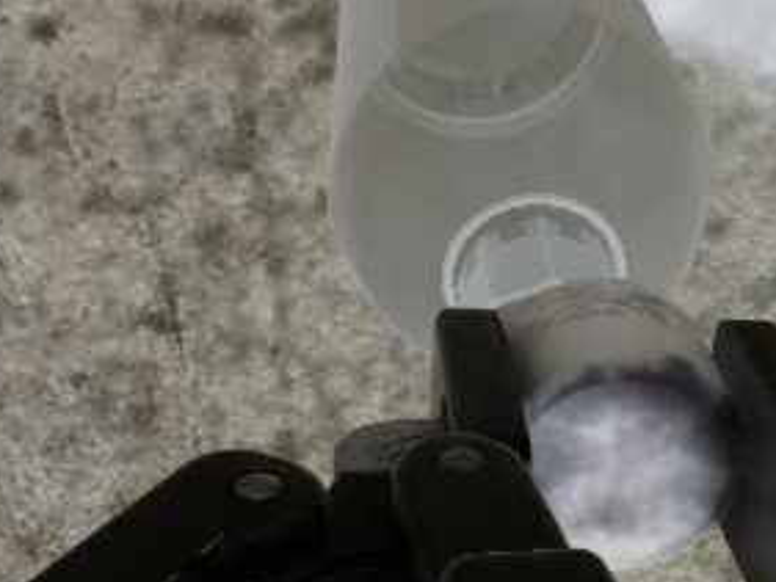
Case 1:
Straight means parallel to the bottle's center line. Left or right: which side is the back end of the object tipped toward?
Right

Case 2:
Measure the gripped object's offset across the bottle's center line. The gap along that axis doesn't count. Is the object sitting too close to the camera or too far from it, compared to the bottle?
Too close

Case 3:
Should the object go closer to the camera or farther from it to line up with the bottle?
Farther

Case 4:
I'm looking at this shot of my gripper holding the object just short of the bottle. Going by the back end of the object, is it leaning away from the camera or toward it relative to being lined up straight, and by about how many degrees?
Toward the camera, 5°

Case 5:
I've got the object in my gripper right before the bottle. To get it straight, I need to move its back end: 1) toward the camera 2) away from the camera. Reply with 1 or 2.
2

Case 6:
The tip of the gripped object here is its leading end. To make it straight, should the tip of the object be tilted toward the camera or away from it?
The tip should be tilted 5° toward the camera.

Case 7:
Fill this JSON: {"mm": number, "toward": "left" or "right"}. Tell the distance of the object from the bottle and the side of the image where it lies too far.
{"mm": 5, "toward": "right"}
